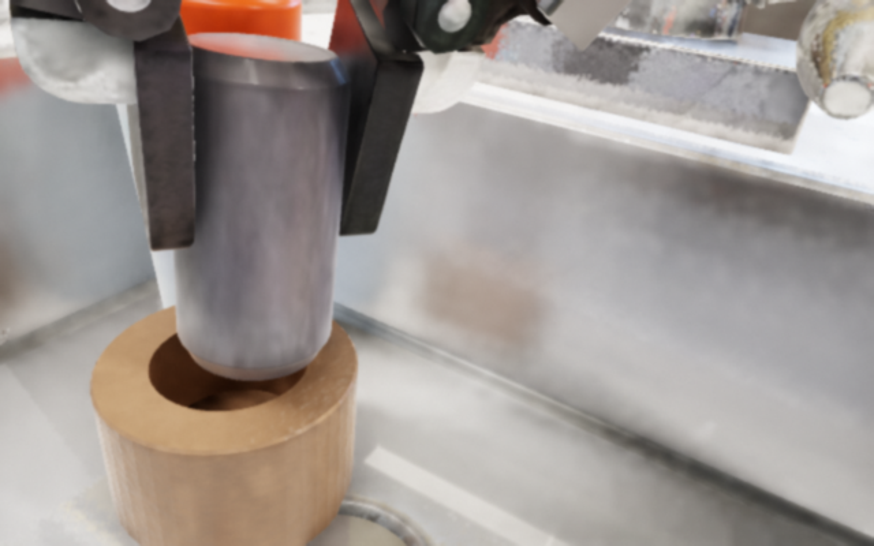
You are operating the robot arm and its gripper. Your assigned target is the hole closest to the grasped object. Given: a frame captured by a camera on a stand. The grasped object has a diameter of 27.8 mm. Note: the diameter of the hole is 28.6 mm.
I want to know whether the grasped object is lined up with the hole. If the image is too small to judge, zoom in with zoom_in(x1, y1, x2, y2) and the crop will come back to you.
zoom_in(60, 0, 570, 510)
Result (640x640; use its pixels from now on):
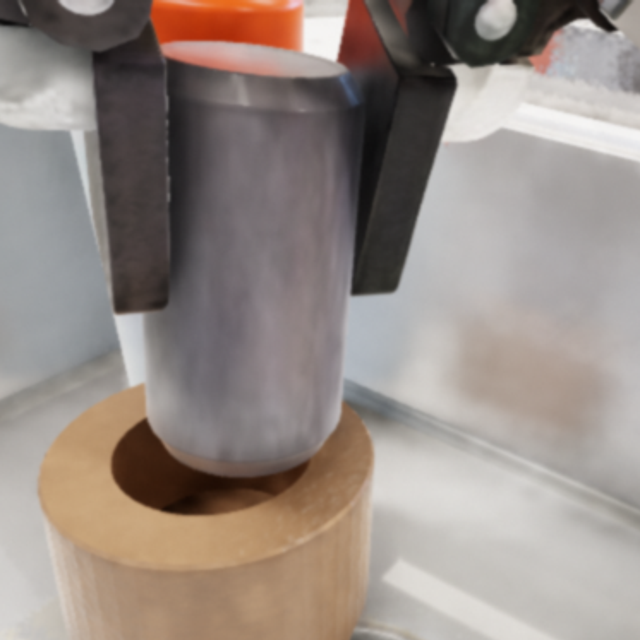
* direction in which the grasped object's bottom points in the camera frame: [-0.15, 0.88, 0.44]

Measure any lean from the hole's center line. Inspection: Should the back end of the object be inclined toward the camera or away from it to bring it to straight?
The back end should be inclined 1.7° toward the camera.
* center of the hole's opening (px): [215, 450]

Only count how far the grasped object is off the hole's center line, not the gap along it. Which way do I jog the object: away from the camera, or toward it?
toward
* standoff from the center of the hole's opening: 0.19 cm

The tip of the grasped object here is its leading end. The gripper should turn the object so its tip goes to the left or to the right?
So the tip goes to the right.

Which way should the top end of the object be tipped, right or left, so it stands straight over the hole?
It should be tipped left.
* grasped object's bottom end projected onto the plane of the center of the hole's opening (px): [246, 440]
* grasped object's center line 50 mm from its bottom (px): [254, 94]
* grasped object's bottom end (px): [246, 430]
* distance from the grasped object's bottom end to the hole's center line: 0.50 cm
